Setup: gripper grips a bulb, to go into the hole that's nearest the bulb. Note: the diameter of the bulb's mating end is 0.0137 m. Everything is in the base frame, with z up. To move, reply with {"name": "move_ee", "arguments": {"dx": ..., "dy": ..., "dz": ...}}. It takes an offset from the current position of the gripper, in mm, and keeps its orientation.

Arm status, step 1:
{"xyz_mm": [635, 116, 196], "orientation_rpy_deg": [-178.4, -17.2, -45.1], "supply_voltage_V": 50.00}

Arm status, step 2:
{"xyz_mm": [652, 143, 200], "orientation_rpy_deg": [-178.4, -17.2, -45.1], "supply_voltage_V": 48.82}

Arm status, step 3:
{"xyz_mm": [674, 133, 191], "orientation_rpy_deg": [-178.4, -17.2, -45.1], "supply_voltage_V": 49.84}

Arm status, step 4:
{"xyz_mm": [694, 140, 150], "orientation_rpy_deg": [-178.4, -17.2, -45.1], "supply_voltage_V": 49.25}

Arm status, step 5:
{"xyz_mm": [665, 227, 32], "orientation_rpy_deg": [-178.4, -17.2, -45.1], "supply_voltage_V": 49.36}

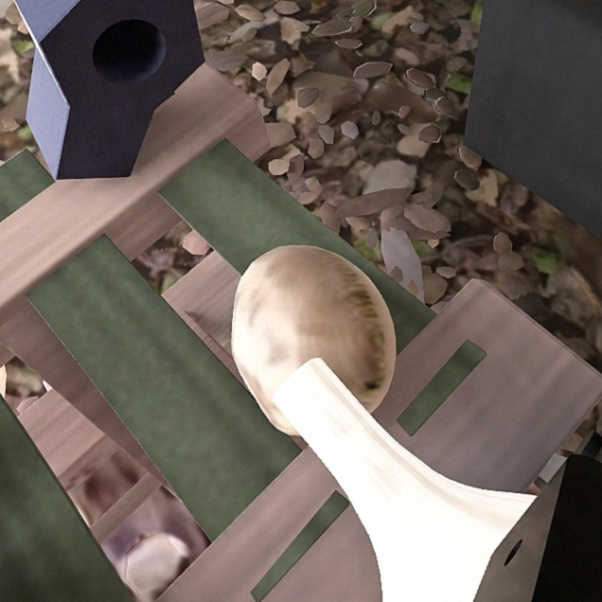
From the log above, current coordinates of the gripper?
[665, 227, 32]

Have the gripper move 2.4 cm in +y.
{"name": "move_ee", "arguments": {"dx": 0, "dy": 24, "dz": 0}}
